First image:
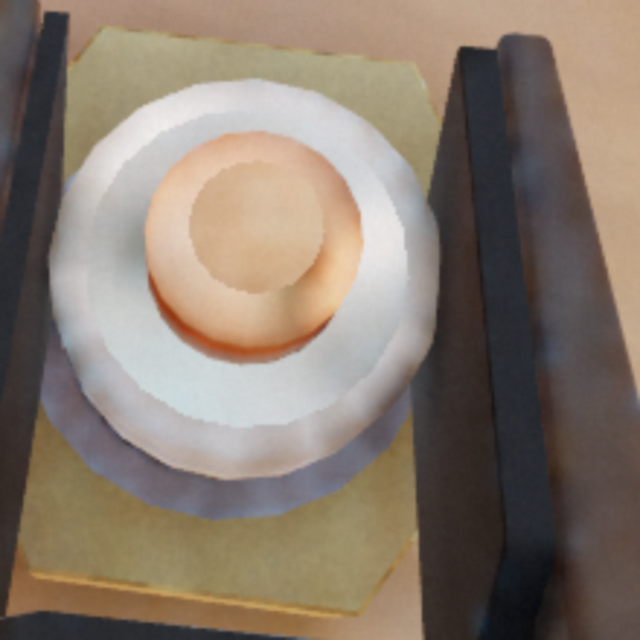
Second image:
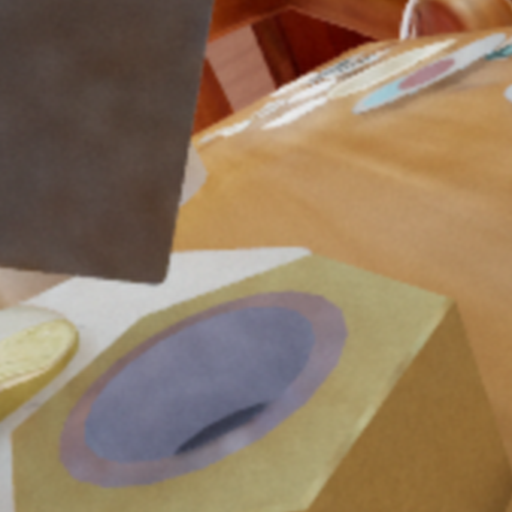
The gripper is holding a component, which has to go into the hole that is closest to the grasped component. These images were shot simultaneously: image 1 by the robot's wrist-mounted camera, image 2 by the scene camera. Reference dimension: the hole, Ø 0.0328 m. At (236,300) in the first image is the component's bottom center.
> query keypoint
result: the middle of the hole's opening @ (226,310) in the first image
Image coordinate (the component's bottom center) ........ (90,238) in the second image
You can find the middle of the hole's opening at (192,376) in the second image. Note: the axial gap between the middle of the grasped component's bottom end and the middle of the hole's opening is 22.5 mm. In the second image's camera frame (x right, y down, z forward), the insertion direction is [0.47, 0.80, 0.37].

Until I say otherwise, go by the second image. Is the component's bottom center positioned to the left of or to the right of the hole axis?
Left

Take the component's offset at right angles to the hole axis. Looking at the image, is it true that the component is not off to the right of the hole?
Yes

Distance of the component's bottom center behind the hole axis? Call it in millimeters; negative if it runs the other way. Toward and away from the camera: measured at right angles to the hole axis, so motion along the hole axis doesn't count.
0.0

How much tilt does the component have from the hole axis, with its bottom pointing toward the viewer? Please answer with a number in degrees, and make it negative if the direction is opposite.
1

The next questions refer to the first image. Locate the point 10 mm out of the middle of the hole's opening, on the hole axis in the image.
(232,294)

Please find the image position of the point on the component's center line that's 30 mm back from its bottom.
(252,241)

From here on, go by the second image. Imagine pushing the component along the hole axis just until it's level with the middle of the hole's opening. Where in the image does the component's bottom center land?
(175,386)

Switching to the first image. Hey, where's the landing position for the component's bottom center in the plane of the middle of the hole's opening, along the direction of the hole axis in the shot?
(221,337)

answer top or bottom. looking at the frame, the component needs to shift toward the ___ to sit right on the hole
top

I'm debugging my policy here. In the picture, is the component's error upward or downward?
Downward

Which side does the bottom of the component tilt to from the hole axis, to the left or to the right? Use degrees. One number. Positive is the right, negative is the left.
2

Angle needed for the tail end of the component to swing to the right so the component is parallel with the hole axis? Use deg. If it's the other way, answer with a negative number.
2
